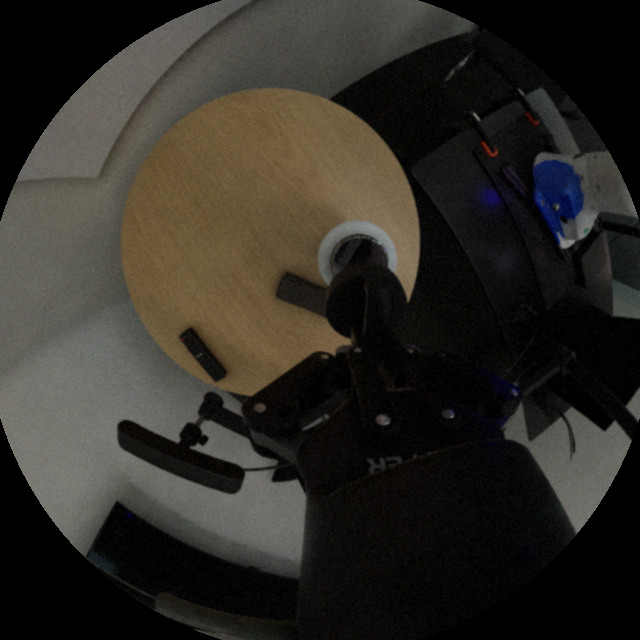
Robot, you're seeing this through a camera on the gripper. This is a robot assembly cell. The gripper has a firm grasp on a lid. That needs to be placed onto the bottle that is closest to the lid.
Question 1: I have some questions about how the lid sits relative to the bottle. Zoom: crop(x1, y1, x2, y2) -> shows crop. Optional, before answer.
crop(260, 170, 470, 380)
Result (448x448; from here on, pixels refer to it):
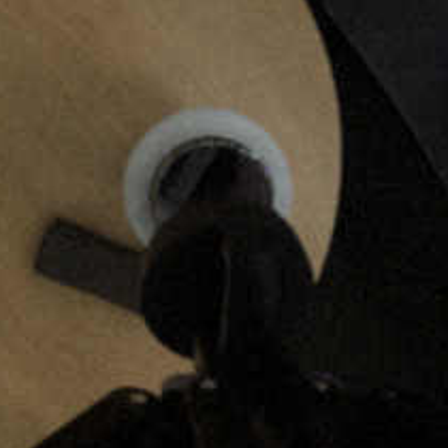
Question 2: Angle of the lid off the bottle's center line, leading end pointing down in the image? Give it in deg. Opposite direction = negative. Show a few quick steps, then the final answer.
Leading end at (223, 270)
50 mm back along its center line: (238, 354)
If it were straight, that would be at (238, 315)
The difference has a component of 41.7 px down in the image
At about 2.79 px/mm, that's 41.7 / 2.79 = 14.9 mm
Its back end leans asin(14.9 / 50) = 17° that way, so its leading end points up in the image
Answer: -17
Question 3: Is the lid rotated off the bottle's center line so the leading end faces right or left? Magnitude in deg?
Left, 2 deg
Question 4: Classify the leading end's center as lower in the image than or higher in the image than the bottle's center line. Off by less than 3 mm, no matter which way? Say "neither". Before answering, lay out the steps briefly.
Leading end at (223, 270), bottle at (214, 203)
Gap along the axis ≈ 28.8 mm
Pushed straight on, it lands at (216, 252)
Its miss has a component of 48.6 px down in the image
Scale that way ≈ 2.1 px/mm
Offset = 48.6 / 2.1 = 23.1 mm
Answer: Lower
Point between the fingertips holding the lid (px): (234, 356)
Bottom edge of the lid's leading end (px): (215, 332)
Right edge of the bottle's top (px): (276, 206)
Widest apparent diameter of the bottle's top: 124 px
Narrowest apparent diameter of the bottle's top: 121 px
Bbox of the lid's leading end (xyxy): [141, 196, 302, 331]
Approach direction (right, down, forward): [0.08, -0.39, 0.92]
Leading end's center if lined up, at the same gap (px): (221, 215)
